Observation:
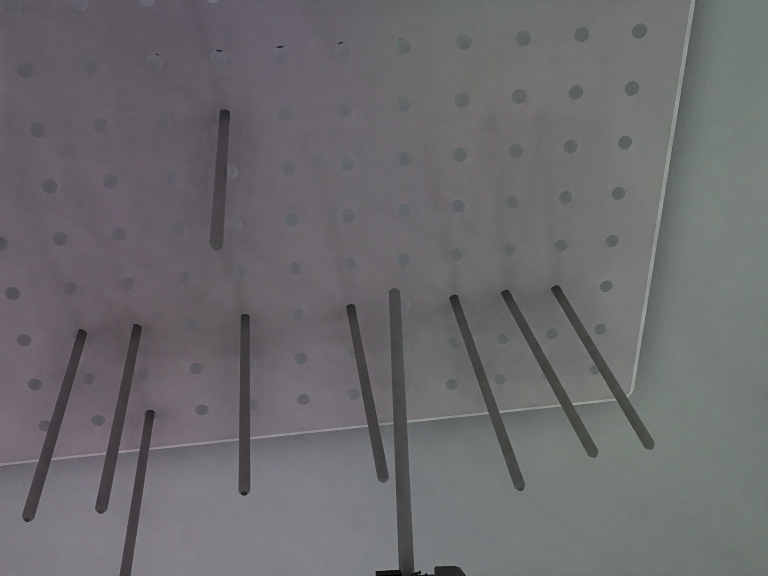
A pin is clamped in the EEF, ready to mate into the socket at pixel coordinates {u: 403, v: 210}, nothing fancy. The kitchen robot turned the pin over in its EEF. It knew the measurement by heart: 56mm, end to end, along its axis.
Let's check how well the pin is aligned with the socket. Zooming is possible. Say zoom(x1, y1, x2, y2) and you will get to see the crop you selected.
zoom(220, 100, 600, 480)
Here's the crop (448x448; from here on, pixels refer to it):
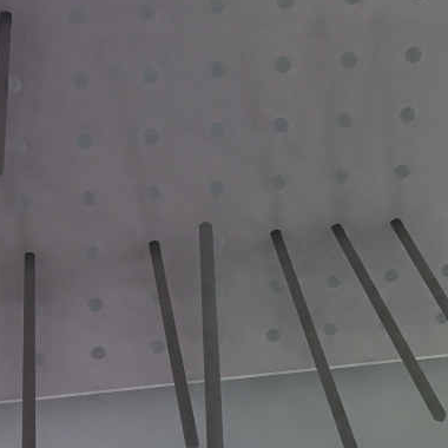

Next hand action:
Swing the pin's tail end 9.6° right and 10.8° to the near side, pivoting on its leading end. Move the pin 5.3 mm right and 4.4 mm to the far side. Then push it straight in.
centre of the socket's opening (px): (216, 130)
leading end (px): (205, 224)
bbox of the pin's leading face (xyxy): [198, 219, 212, 229]
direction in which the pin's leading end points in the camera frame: [-0.02, -0.68, 0.74]
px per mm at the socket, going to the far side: 6.0
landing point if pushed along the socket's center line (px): (174, 116)
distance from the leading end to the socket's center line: 6.9 mm
